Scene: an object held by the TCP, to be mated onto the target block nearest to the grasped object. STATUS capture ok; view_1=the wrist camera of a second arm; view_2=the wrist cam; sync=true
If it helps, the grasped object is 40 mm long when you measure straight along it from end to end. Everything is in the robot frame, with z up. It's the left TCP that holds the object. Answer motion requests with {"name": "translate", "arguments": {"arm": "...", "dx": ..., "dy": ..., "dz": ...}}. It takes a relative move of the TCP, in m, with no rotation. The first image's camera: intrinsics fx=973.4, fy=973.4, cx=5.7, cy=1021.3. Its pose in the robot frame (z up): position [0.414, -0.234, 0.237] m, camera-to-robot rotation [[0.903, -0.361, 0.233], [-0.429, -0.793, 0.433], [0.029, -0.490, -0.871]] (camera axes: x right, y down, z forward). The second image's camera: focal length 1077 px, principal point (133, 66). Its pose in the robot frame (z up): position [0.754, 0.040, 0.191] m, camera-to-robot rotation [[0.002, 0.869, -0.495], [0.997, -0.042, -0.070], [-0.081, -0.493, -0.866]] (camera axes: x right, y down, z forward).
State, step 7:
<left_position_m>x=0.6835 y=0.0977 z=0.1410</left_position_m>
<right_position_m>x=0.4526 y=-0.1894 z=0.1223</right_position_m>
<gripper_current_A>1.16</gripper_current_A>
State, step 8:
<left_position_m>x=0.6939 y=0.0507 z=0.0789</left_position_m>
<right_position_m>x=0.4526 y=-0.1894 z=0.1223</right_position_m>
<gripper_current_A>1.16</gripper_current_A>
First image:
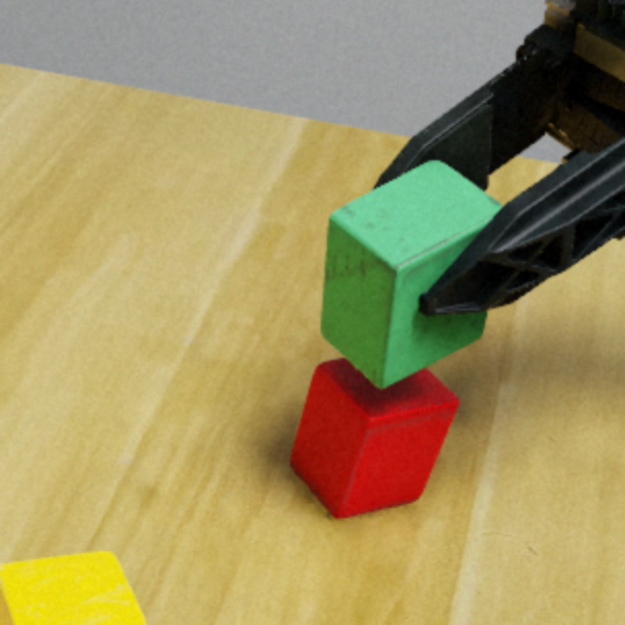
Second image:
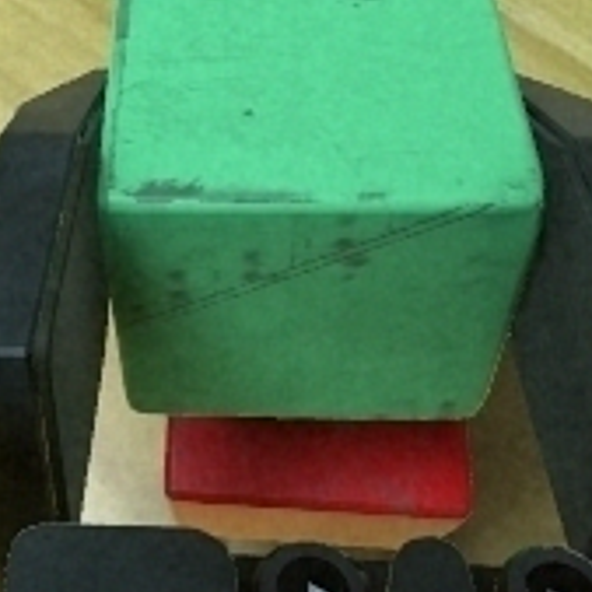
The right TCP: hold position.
{"name": "translate", "arguments": {"arm": "right", "dx": 0.0000, "dy": 0.0000, "dz": 0.0000}}
